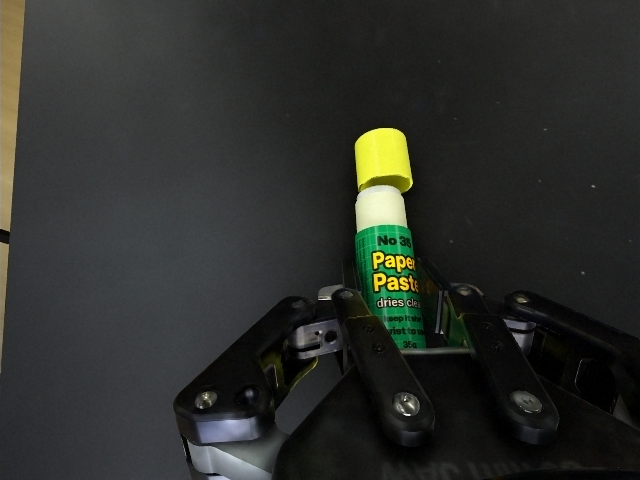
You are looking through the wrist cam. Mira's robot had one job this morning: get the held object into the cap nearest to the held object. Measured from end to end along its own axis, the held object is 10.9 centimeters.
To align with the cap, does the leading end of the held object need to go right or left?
Right
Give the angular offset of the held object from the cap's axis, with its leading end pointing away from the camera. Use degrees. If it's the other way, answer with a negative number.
4
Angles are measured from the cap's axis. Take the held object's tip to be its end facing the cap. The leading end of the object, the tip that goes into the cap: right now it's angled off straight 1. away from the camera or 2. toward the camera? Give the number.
1
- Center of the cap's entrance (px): (385, 187)
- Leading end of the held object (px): (378, 195)
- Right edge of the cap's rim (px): (410, 183)
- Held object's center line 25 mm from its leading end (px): (382, 236)
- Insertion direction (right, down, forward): [-0.04, -0.95, 0.30]
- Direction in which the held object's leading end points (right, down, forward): [-0.02, -0.93, 0.37]
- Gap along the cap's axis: 4 mm
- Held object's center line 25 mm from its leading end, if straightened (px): (383, 237)
